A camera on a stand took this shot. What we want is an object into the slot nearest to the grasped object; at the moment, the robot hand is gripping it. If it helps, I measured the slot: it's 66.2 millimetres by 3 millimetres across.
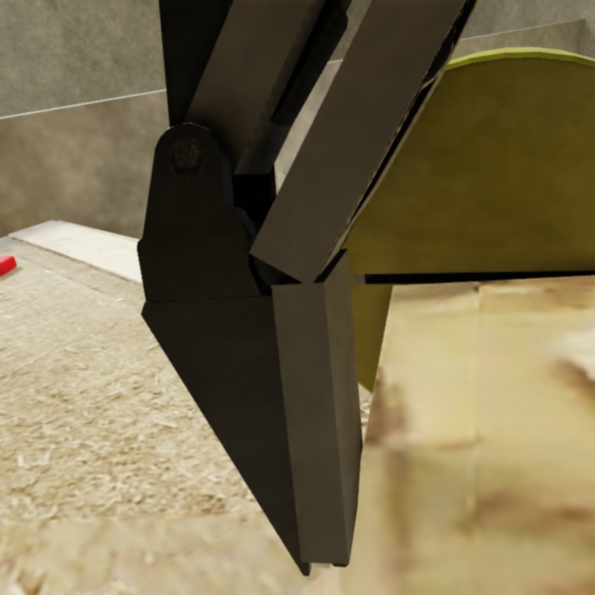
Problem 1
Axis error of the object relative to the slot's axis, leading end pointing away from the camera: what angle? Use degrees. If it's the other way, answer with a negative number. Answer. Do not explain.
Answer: -7
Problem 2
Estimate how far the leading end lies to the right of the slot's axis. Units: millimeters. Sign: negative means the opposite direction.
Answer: 7.4
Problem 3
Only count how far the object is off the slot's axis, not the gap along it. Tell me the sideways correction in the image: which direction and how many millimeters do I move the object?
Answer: Left, 7.4 mm
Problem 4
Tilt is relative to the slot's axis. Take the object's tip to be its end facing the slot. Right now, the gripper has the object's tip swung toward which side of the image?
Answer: Left
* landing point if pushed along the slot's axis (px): (522, 269)
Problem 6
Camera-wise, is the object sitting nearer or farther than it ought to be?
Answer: nearer
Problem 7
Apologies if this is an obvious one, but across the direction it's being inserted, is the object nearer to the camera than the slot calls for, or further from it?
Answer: nearer
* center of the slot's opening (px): (491, 277)
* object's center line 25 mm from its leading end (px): (546, 345)
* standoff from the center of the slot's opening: 7.9 mm
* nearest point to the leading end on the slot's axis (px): (490, 290)
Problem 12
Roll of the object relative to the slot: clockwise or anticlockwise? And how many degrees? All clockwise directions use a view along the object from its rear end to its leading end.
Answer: 2° clockwise
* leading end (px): (523, 282)
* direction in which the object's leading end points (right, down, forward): [0.16, -0.52, 0.84]
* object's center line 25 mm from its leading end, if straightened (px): (525, 332)
